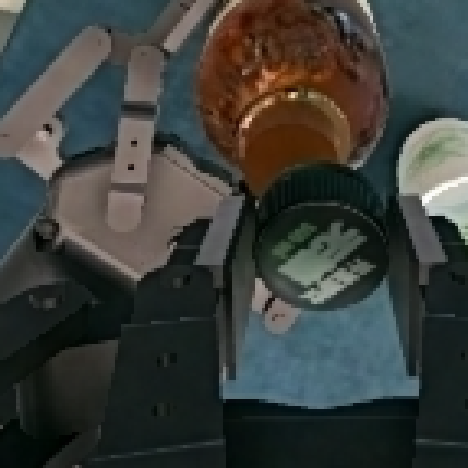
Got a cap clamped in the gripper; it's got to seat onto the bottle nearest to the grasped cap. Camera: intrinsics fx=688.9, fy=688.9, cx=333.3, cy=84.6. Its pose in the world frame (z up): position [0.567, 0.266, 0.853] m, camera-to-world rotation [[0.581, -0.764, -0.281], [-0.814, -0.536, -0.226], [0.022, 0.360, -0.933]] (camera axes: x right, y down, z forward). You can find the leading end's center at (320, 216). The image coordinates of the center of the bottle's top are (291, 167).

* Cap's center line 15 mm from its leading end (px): (320, 256)
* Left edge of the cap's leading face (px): (256, 214)
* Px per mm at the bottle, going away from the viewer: 3.5
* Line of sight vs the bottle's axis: 28.0°
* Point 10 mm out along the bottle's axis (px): (289, 187)
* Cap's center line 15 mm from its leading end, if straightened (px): (321, 253)
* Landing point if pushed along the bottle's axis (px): (320, 184)
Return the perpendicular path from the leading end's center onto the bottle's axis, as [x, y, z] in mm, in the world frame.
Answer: [-0.5, 8.9, 0.0]
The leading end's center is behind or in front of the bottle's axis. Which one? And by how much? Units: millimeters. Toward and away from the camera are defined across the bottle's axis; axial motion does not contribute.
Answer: Behind, 4 mm
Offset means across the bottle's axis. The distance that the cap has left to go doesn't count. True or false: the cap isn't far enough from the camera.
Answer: False
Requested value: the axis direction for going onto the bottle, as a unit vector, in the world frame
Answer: [0.00, 0.00, -1.00]
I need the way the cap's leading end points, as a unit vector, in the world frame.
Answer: [0.03, 0.02, -1.00]
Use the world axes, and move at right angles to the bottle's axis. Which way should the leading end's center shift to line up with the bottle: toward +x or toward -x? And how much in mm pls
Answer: 0 mm
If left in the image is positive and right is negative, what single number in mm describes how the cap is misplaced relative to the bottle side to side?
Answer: -8 mm
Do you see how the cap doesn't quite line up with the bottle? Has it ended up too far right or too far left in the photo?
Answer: It's ended up too far right.
